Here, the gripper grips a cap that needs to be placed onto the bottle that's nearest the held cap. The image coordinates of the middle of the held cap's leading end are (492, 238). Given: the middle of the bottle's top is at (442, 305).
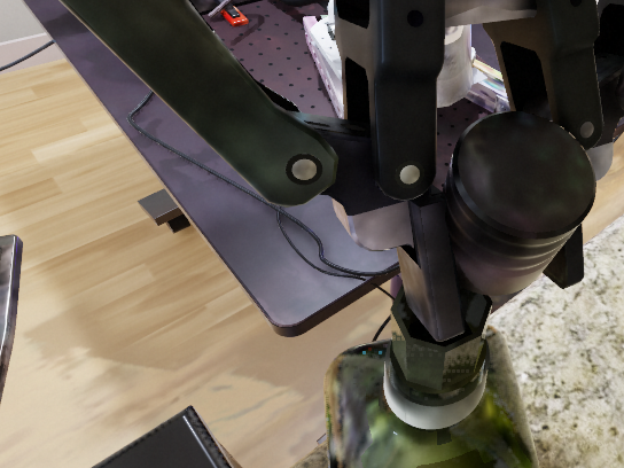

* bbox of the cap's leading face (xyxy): [430, 186, 549, 295]
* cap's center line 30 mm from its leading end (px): (522, 179)
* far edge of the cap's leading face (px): (499, 187)
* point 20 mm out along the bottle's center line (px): (446, 264)
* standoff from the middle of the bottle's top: 14.8 mm
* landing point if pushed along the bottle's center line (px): (486, 268)

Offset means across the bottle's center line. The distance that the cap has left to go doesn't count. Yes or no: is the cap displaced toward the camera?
No

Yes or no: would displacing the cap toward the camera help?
Yes

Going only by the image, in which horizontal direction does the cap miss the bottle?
Rightward

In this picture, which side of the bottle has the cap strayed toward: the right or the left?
It has strayed toward the right.

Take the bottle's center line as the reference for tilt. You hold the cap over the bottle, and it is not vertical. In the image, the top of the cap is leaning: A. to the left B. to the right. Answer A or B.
B

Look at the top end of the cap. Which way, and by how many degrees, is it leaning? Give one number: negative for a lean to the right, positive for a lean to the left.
-7°

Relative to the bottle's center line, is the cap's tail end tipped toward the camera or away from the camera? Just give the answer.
toward
